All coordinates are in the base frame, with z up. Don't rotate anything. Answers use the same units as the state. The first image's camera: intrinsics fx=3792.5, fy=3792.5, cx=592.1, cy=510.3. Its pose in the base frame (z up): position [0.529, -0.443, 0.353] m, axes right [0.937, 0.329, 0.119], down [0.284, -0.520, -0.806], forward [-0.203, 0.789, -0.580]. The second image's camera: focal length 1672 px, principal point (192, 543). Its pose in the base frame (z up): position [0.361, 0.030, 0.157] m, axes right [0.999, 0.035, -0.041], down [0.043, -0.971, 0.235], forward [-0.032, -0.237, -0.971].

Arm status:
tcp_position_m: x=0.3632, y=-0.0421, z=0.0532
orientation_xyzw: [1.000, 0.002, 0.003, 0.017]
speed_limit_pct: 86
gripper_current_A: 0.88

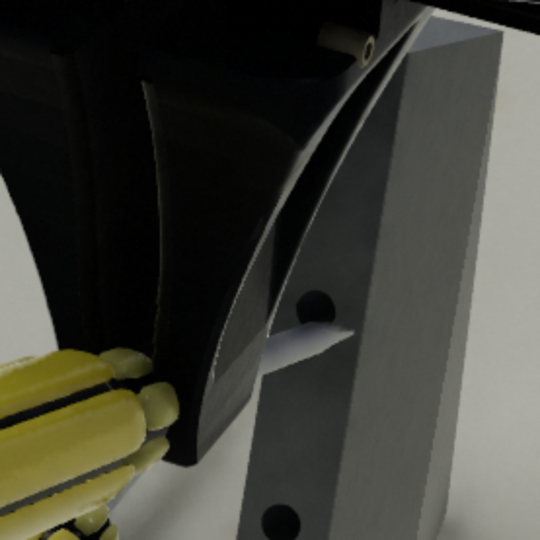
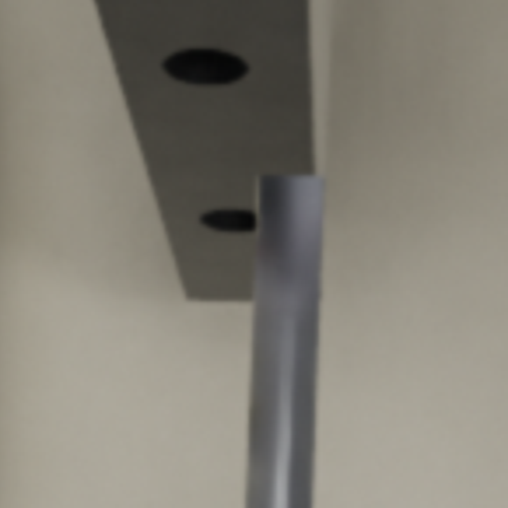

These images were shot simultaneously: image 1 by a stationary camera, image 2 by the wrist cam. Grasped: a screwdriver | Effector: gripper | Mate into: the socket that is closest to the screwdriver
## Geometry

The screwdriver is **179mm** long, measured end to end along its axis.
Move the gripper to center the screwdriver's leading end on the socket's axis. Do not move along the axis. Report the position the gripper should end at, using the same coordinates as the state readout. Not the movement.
x=0.3563, y=-0.0422, z=0.0529

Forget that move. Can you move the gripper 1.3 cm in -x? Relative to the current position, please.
x=-0.0130, y=0.0000, z=0.0000
